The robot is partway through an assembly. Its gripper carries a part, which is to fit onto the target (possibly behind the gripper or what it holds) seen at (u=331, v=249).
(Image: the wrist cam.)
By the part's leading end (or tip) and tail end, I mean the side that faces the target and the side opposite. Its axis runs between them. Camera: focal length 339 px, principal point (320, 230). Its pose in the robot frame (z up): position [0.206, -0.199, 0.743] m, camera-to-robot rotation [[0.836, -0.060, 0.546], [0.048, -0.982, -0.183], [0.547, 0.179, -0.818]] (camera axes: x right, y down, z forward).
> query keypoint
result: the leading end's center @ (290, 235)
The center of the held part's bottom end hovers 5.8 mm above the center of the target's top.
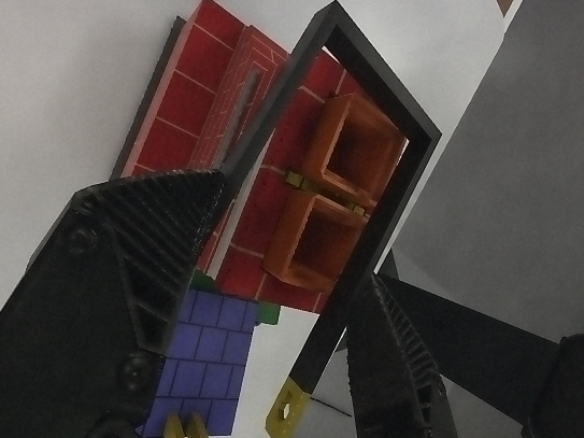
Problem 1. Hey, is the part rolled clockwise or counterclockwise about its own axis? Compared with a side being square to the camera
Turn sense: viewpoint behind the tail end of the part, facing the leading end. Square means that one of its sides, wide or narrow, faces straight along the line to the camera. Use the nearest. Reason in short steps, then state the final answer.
Across its leading end, its midline runs from (192, 414) to (374, 83)
Square to the camera, that would run from (225, 416) to (353, 62)
So it's rolled about 10° clockwise
=> Clockwise
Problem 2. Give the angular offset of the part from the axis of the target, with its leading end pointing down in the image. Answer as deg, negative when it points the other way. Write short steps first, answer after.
Leading end at (290, 235)
10 mm back along its center line: (303, 239)
If it were straight, that would be at (303, 240)
The difference has a component of 0.5 px up in the image
At about 2.58 px/mm, that's 0.5 / 2.58 = 0.2 mm
Its tail end leans asin(0.2 / 10) = 1° that way, so its leading end points down in the image
=> 1
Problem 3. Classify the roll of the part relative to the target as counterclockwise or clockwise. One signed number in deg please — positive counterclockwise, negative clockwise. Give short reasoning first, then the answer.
Across its leading end, its midline runs from (192, 414) to (374, 83)
Matched to the target, that would run from (221, 416) to (355, 64)
So it's rolled about 9° clockwise
=> -9
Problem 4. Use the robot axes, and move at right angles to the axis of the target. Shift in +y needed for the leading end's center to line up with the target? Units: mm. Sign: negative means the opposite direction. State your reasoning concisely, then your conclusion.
Move down in the image ≈ -0.7 mm, along [-0.39, -0.92, 0.00]
Move away from the camera ≈ 27.2 mm, along [0.92, -0.39, 0.00]
y: -0.7 × -0.92 + 27.2 × -0.39 = -10.0 mm
=> -10.0
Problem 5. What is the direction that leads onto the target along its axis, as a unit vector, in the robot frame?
[0.00, 0.00, -1.00]
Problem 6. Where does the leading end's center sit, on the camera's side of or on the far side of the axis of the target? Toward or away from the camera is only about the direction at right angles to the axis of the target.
Camera's side
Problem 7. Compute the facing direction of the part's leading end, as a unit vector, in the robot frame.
[0.00, -0.02, -1.00]
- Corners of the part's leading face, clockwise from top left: (315, 13), (419, 136), (269, 428), (83, 394)
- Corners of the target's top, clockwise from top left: (313, 190), (377, 222), (347, 301), (277, 281)
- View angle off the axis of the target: 38°
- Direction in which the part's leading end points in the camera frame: [-0.55, -0.16, 0.82]
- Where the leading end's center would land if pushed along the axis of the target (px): (284, 232)
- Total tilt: 1°
